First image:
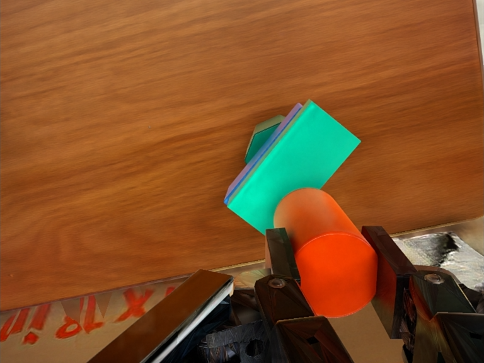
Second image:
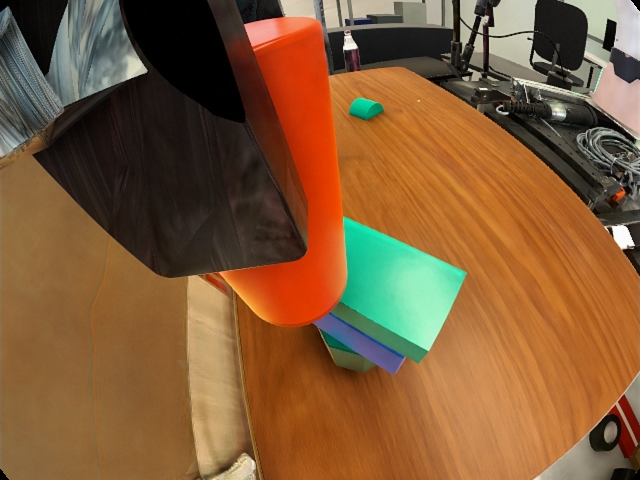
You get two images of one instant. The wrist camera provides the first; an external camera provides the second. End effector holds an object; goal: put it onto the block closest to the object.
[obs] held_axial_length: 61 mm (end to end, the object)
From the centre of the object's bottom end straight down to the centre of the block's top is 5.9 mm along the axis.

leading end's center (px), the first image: (306, 219)
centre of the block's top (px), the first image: (292, 174)
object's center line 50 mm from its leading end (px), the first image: (327, 263)
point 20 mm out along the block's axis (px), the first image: (295, 185)
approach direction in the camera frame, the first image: [0.05, -0.24, 0.97]
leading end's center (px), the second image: (294, 277)
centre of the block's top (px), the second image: (360, 263)
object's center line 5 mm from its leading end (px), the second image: (290, 268)
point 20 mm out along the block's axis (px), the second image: (358, 218)
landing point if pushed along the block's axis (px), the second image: (298, 287)
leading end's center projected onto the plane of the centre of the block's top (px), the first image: (305, 215)
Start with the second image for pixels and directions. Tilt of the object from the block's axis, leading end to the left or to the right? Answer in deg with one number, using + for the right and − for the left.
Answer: -0.4
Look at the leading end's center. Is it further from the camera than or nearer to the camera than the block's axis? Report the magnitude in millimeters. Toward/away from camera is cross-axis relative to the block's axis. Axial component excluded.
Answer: nearer, 3.8 mm
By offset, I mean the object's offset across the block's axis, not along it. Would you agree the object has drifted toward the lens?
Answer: Yes
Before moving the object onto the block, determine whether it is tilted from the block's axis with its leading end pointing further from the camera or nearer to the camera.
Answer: further
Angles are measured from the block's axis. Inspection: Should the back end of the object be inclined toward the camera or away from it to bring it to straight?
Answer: The back end should be inclined 3.3° away from the camera.
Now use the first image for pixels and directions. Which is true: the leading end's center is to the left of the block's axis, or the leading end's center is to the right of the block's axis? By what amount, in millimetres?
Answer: right, 1.2 mm
